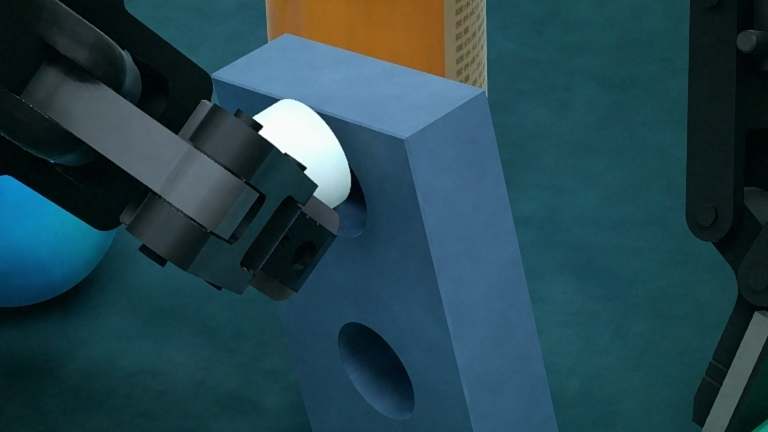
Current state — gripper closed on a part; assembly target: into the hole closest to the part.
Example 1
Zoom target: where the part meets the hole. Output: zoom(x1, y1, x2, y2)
zoom(140, 20, 460, 340)
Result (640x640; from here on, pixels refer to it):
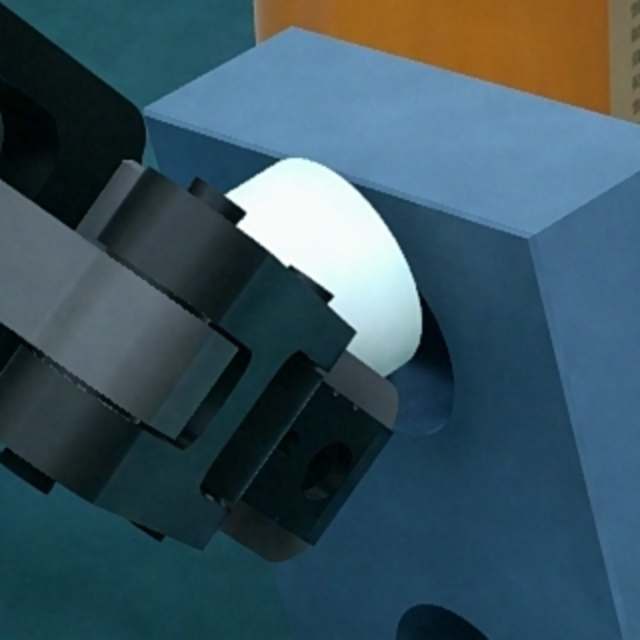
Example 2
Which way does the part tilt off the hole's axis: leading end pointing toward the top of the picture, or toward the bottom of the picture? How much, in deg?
Up, 1°
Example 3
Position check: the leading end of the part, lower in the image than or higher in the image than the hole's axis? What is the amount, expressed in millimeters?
Higher, 8.0 mm
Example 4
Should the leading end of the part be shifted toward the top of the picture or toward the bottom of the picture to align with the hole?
Down
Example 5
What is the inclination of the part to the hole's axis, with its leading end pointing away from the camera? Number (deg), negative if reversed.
-1
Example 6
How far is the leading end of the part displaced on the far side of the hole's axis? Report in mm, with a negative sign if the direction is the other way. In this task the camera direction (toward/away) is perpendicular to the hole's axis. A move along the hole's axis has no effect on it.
-13.1
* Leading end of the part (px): (341, 262)
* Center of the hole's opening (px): (374, 330)
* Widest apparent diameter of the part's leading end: 237 px
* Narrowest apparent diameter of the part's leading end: 114 px
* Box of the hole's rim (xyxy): [296, 224, 454, 435]
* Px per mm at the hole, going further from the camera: 4.5
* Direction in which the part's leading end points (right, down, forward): [0.72, -0.49, 0.49]
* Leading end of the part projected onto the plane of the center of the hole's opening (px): (387, 235)
